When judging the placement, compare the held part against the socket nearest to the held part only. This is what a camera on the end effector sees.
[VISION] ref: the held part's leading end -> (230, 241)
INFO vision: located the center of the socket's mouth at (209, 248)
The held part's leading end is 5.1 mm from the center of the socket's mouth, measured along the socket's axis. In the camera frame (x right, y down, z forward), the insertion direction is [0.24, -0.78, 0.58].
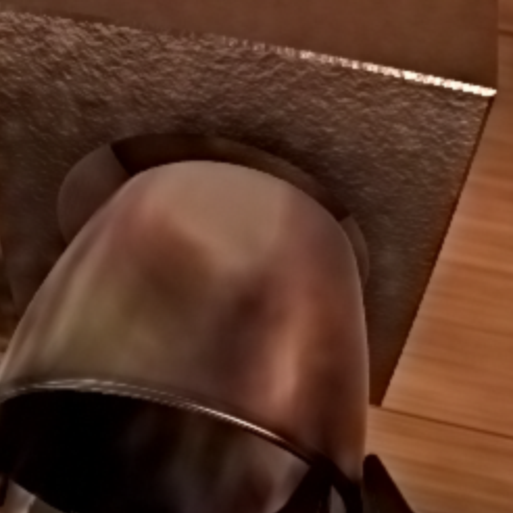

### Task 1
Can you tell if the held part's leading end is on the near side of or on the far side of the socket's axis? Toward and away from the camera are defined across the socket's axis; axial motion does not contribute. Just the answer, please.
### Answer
Near side
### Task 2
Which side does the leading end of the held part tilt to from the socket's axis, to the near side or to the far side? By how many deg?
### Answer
1.0° to the near side
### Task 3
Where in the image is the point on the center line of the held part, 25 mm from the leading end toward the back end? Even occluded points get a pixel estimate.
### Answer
(202, 339)
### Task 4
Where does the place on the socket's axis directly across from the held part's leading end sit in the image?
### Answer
(204, 266)
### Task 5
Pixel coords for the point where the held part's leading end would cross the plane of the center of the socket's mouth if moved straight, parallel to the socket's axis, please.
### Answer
(235, 223)
